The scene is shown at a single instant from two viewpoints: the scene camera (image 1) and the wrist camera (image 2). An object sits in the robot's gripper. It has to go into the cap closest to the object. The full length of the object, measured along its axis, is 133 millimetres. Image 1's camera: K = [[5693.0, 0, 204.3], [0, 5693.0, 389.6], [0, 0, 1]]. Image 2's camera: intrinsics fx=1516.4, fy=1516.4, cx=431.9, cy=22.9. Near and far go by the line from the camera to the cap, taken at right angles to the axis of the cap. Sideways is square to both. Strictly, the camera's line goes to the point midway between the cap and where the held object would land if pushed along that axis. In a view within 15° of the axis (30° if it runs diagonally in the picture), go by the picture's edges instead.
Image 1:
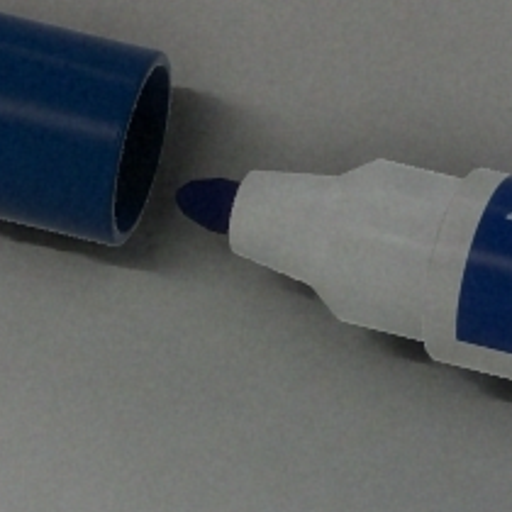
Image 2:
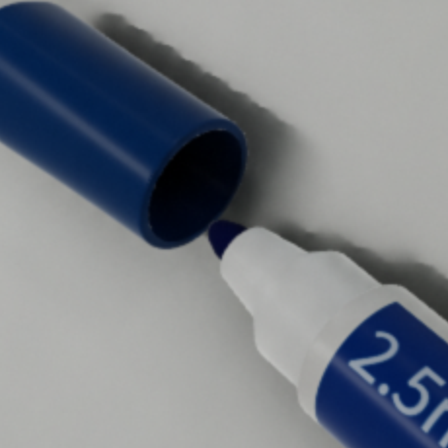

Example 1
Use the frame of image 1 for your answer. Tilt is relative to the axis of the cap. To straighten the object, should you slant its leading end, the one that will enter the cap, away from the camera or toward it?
toward
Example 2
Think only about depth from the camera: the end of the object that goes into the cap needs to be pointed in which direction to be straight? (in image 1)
Toward the camera
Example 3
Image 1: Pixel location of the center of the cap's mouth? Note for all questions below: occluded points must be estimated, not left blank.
[142, 149]
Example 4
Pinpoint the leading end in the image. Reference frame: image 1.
[176, 194]
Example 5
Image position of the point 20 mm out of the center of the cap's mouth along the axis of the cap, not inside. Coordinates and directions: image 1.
[381, 207]
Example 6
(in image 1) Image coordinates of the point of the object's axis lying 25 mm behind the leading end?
[468, 266]
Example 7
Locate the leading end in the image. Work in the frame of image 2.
[212, 225]
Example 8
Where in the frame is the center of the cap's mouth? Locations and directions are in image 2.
[196, 186]
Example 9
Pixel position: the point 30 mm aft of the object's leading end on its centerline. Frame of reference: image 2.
[396, 384]
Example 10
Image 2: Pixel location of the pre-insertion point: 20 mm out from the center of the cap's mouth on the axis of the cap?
[329, 276]
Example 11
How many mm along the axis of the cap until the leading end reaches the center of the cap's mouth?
4 mm
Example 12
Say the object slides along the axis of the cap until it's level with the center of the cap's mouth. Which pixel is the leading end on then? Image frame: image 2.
[189, 209]
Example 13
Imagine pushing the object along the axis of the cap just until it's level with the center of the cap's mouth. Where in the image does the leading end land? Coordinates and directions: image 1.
[132, 183]
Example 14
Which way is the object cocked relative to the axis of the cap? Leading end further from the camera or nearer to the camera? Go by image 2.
further
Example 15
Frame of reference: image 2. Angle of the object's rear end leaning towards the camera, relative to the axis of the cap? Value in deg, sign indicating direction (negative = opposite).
5
